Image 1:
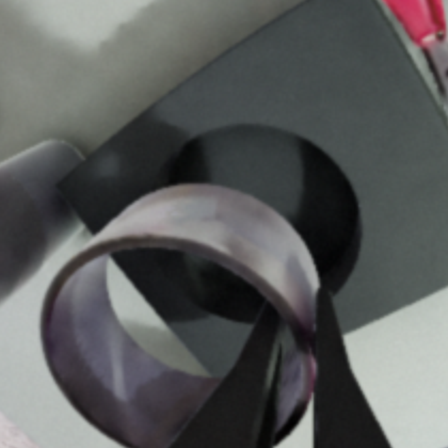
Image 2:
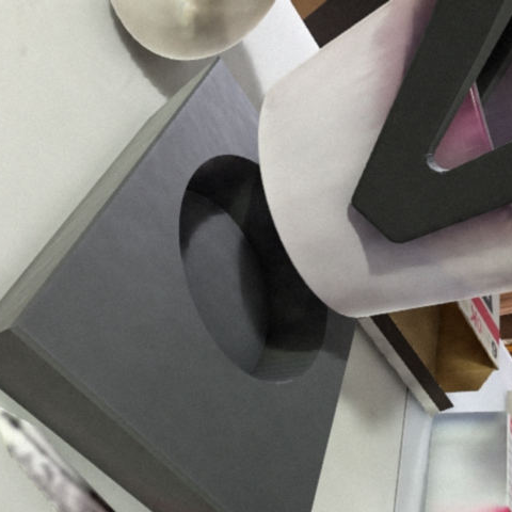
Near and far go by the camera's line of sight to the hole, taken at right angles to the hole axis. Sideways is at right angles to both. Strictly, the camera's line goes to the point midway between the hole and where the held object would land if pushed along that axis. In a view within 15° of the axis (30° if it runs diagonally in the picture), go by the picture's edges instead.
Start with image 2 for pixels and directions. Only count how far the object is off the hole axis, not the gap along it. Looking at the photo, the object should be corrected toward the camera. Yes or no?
Yes
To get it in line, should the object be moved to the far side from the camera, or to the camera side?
To the camera side, 14.2 mm.
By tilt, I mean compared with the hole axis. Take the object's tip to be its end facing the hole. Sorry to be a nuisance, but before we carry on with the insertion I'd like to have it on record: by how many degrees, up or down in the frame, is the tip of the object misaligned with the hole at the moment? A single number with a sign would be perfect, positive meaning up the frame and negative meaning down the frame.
+2°
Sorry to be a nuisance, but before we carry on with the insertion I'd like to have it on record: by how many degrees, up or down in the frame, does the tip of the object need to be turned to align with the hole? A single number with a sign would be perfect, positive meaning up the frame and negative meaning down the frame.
-2°
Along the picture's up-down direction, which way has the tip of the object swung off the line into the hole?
Upward
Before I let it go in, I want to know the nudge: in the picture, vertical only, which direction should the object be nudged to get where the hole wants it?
Down
